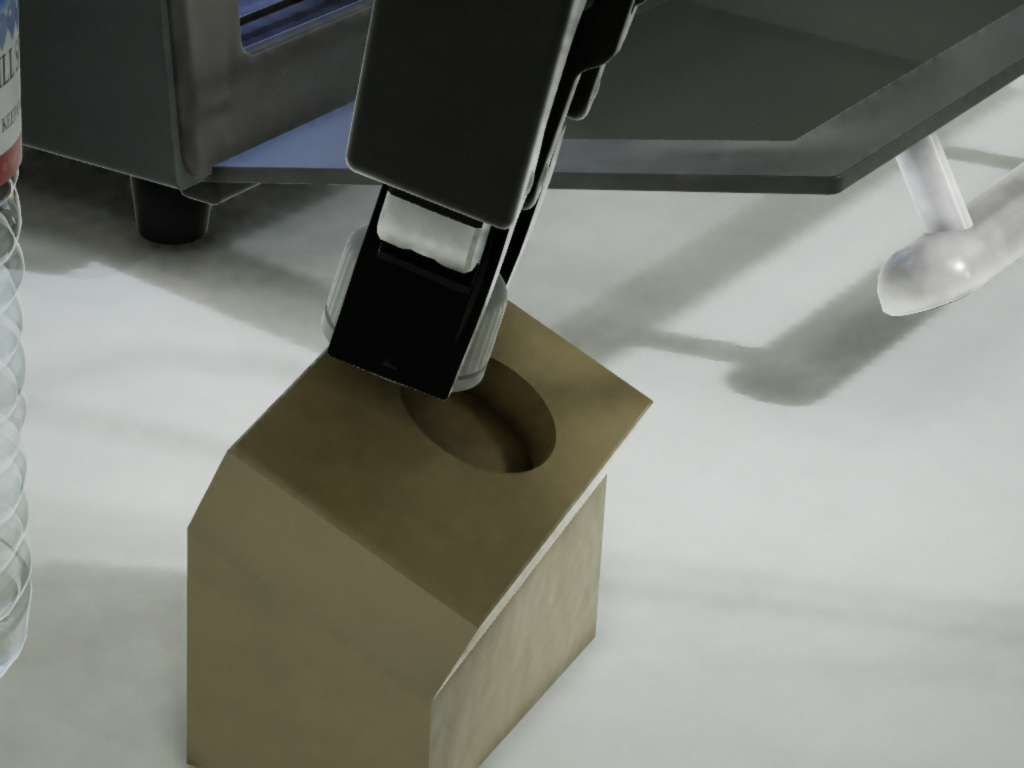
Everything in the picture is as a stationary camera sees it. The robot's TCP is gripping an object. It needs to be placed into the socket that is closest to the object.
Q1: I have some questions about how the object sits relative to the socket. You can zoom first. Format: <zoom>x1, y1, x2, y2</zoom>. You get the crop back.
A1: <zoom>110, 70, 700, 660</zoom>
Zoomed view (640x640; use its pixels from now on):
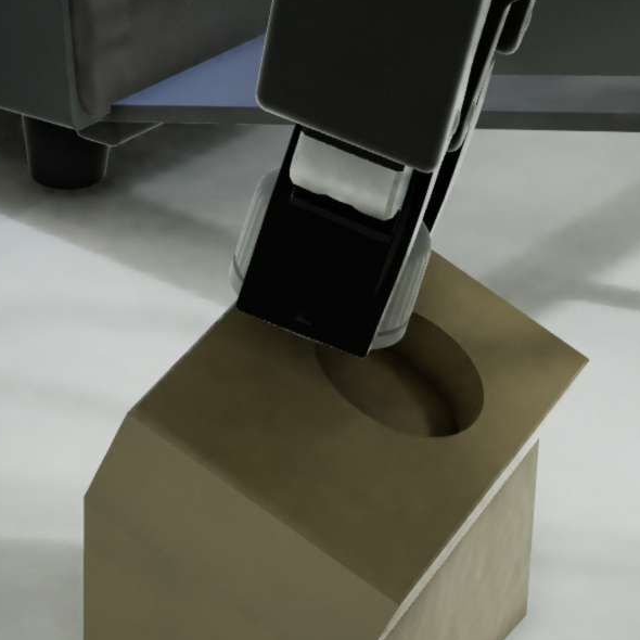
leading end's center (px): (317, 299)
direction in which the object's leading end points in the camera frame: [-0.31, 0.83, 0.46]
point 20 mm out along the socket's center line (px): (448, 284)
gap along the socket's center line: 9 mm
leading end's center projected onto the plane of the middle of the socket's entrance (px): (297, 335)
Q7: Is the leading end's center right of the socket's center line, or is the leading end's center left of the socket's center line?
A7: left
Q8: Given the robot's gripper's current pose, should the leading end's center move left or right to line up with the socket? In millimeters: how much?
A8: 17 mm right
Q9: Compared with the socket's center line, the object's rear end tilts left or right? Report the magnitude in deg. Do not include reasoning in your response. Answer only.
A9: 9 deg left
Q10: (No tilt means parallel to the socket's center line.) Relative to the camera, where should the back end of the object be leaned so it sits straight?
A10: Toward the camera
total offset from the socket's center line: 18 mm
